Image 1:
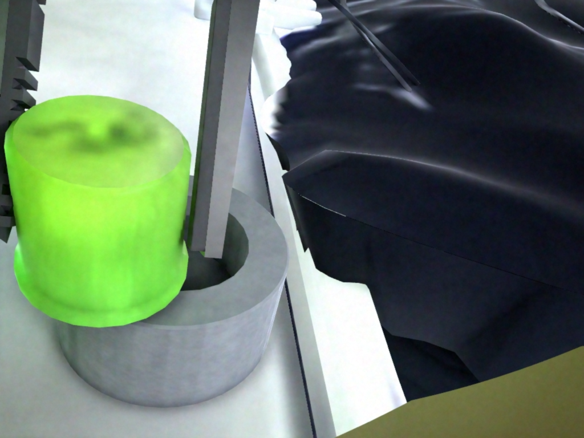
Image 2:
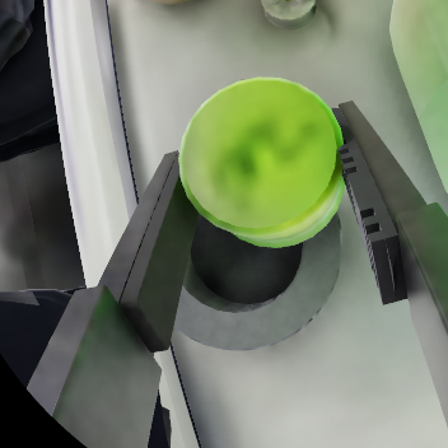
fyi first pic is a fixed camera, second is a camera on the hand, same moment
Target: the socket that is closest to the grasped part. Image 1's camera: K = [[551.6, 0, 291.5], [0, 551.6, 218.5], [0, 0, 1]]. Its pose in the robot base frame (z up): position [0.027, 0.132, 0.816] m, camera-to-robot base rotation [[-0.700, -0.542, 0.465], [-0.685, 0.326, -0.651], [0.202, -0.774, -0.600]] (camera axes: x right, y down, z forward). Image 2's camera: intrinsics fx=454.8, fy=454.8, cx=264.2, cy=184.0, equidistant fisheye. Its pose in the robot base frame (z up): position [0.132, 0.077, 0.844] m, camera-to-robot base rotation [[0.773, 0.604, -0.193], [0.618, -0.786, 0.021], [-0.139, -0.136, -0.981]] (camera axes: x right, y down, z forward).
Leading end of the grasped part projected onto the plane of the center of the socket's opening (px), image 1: (105, 273)
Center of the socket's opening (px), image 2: (233, 244)
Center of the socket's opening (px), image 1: (176, 237)

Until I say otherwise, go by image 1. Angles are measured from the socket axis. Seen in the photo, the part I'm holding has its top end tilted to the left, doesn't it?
No

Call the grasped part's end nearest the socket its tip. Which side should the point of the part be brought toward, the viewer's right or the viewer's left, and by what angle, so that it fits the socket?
The viewer's right, 2°
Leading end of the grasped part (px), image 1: (105, 262)
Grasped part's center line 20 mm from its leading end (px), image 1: (108, 196)
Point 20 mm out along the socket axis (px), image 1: (183, 173)

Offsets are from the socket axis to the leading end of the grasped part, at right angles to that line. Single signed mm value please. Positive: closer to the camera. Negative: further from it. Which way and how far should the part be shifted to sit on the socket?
-13.7
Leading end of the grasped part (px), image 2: (275, 178)

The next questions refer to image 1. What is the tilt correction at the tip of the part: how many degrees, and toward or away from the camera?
4° toward the camera
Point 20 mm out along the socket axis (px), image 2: (215, 244)
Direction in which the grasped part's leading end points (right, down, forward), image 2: [0.19, 0.19, 0.96]
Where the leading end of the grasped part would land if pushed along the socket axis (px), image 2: (276, 180)

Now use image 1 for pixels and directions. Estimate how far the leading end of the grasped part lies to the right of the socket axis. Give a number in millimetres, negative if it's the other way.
-16.3

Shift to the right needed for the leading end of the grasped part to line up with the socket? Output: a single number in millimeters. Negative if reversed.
16.3

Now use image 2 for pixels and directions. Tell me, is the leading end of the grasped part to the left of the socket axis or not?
No

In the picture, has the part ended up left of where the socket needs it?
No
